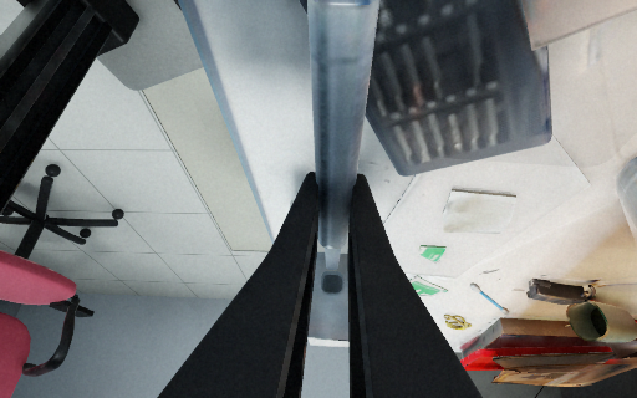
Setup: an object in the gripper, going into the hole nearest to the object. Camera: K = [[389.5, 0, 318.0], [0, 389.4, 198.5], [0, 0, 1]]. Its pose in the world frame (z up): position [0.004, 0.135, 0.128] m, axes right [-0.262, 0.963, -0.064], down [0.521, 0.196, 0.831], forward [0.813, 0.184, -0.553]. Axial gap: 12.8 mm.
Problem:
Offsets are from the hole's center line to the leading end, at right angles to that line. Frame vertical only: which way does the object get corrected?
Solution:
Toward the bottom
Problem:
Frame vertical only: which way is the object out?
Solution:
Toward the top
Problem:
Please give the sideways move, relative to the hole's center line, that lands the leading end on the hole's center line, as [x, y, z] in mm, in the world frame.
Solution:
[1.5, 0.5, 5.8]
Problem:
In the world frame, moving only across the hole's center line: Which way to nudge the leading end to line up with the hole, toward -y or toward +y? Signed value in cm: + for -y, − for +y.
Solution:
0.0
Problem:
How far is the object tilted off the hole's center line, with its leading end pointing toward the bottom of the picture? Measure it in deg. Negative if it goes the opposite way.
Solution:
10
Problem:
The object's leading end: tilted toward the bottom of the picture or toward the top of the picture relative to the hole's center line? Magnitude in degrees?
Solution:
down, 10 degrees
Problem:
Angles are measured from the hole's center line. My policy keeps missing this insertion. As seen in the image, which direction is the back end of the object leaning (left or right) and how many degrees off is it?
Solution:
Right, 2 degrees
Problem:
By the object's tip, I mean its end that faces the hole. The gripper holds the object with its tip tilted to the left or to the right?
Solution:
The tip is tilted to the left.
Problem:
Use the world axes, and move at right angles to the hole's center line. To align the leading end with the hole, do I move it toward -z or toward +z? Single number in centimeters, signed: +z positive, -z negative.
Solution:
0.6
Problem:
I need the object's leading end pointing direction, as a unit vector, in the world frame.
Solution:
[0.96, 0.27, -0.10]
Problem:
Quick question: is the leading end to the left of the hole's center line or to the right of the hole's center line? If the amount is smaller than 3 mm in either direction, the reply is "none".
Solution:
none
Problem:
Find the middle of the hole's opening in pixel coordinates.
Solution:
(332, 281)
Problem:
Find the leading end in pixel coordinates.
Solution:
(332, 264)
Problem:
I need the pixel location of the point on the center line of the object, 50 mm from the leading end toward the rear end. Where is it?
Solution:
(334, 214)
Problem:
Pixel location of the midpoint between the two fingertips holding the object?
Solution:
(335, 184)
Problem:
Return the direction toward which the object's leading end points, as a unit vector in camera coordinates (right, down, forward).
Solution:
[0.02, 0.47, 0.88]
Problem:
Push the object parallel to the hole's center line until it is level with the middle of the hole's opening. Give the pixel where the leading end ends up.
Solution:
(332, 268)
